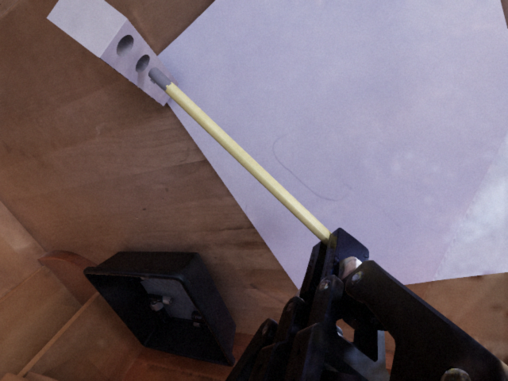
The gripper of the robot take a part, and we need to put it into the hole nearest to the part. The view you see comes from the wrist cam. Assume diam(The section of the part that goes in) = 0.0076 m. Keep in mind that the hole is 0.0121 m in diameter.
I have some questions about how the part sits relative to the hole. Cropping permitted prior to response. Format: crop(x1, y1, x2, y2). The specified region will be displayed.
crop(110, 20, 210, 120)
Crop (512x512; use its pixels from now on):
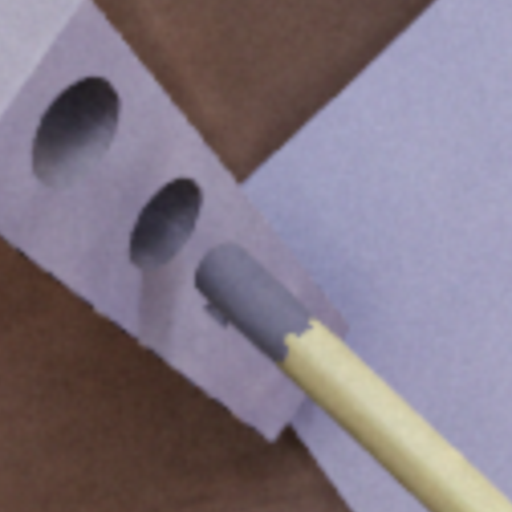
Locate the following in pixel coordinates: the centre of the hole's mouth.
[166, 225]
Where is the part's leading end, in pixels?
[216, 265]
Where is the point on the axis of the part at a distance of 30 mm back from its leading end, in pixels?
[398, 438]
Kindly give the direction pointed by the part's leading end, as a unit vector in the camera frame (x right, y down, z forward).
[-0.72, -0.69, 0.08]
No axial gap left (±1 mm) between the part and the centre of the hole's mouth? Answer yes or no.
No
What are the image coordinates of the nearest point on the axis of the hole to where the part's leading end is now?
[219, 265]
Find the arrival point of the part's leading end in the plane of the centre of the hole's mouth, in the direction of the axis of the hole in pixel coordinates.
[163, 224]
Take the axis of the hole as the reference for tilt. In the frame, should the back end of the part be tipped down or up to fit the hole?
up
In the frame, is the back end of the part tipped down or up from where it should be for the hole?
down
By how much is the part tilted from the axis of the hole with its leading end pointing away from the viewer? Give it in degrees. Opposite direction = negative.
+9.0
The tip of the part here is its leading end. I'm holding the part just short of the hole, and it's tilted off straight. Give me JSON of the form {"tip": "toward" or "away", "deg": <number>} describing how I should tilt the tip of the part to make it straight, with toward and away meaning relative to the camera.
{"tip": "toward", "deg": 9.0}
